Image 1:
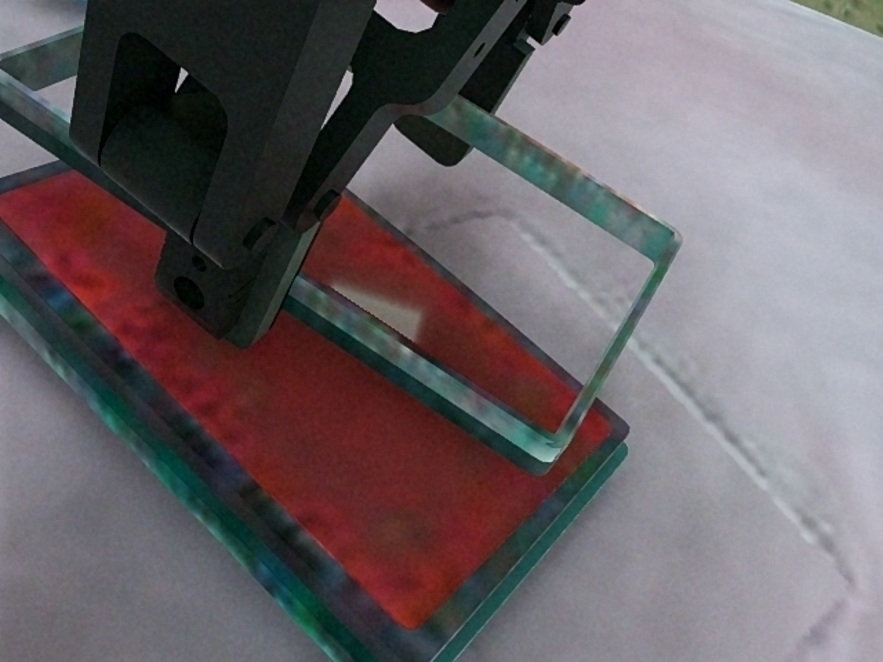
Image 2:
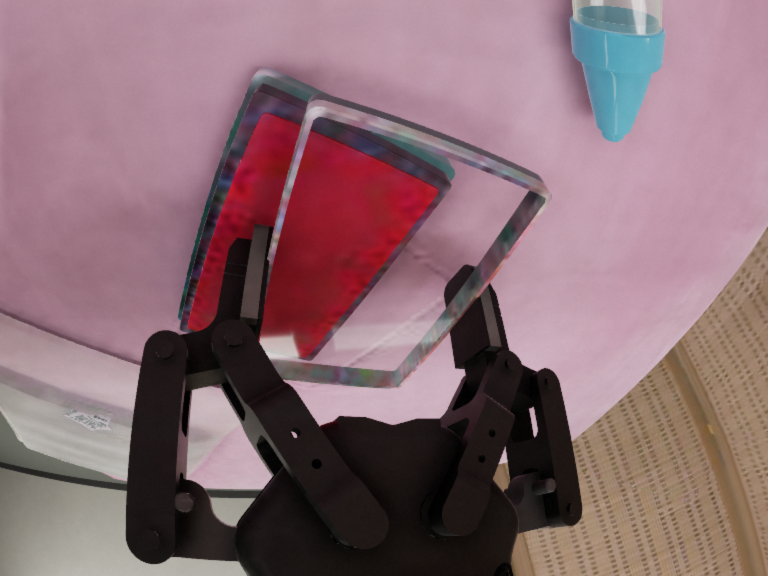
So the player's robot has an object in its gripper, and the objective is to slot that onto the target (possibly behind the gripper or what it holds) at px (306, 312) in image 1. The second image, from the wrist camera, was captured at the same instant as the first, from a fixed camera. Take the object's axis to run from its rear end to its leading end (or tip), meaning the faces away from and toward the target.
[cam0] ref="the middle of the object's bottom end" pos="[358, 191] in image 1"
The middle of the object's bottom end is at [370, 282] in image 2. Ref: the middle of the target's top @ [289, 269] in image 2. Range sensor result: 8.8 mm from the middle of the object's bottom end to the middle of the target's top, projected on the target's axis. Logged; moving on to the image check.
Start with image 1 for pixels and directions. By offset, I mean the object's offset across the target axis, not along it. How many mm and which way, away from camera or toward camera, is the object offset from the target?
30.3 mm away from the camera.

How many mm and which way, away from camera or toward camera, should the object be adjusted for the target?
30.3 mm toward the camera.

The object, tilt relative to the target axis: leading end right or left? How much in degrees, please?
0 degrees

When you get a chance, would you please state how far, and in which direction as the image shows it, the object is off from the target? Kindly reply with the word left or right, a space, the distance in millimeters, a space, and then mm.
right 3.6 mm

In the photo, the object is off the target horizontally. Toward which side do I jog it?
The left side

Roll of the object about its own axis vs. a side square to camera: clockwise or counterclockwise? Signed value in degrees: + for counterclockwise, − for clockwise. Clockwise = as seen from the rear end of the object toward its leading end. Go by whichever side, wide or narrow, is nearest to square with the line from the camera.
-23

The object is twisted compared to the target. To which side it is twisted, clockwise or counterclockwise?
Counterclockwise

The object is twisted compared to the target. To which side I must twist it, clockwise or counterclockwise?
Clockwise
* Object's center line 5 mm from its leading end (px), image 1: [364, 173]
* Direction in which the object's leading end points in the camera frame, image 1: [-0.30, 0.63, 0.72]
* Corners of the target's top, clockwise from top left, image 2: [252, 89], [460, 183], [313, 363], [177, 332]
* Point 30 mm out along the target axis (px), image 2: [285, 334]
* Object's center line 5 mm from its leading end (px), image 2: [371, 292]
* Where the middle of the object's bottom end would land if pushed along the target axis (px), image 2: [367, 265]
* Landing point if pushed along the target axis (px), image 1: [350, 221]
